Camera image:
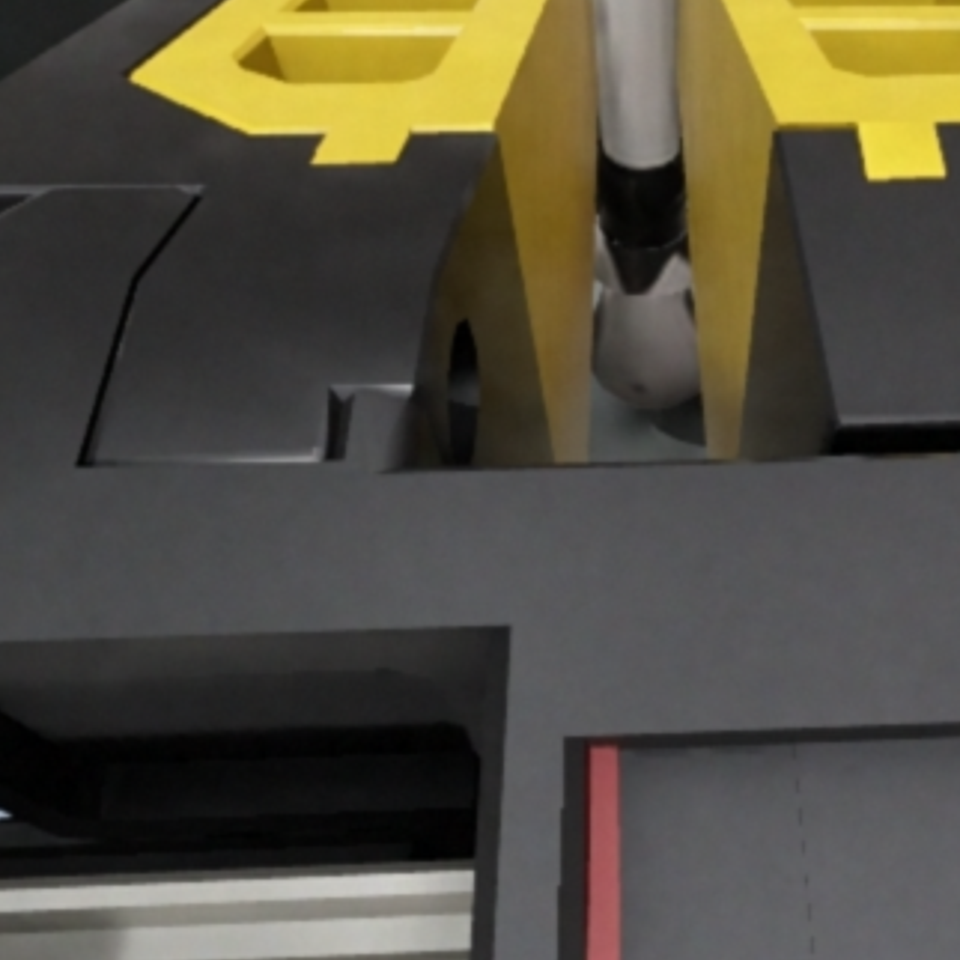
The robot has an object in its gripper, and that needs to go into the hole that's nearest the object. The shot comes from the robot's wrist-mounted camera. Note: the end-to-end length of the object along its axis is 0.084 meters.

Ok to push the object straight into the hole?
No. Shift the object 9 mm right and 2 mm closer to the camera. Then guide it straight in.
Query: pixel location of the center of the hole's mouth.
(715, 420)
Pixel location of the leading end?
(651, 399)
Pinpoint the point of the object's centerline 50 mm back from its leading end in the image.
(644, 107)
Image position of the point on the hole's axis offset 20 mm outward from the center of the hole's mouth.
(721, 326)
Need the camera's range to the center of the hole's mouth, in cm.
15.3 cm
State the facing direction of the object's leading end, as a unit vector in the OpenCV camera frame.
[-0.02, 0.56, 0.83]
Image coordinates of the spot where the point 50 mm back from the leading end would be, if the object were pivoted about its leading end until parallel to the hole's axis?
(648, 102)
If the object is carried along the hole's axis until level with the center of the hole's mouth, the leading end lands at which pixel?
(651, 410)
